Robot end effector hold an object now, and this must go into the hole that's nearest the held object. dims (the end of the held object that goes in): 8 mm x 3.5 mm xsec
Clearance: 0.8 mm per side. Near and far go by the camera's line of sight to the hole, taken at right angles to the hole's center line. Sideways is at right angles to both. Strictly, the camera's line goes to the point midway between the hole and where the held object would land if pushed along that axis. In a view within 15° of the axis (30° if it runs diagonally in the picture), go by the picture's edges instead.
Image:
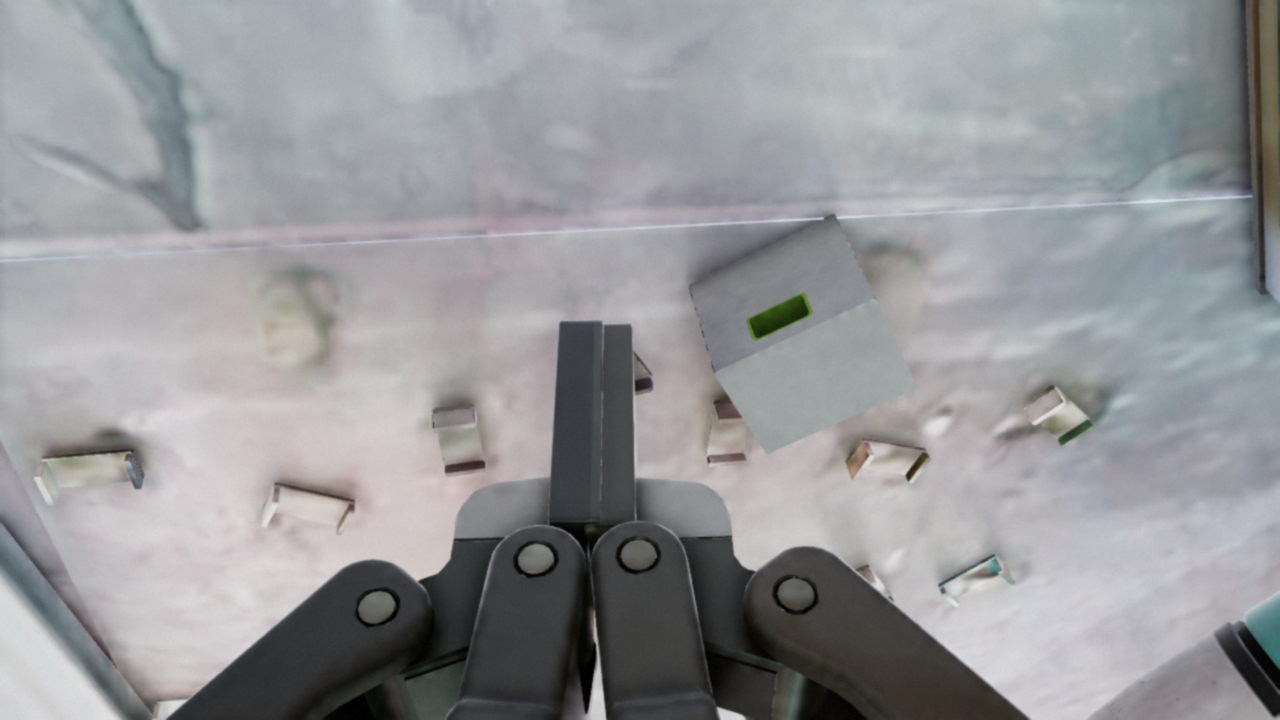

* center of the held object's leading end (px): [631, 388]
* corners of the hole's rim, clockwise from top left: [748, 319], [801, 294], [810, 314], [755, 339]
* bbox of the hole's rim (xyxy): [748, 294, 810, 339]
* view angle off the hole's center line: 46.7°
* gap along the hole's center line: 2 mm
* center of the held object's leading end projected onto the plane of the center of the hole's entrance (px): [636, 394]

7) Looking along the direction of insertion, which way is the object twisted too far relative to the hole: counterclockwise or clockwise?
clockwise

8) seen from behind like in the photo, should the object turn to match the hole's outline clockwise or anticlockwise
anticlockwise

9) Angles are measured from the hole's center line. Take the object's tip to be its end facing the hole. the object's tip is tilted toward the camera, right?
no

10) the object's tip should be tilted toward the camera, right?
yes

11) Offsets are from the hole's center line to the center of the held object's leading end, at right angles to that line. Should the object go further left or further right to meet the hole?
right
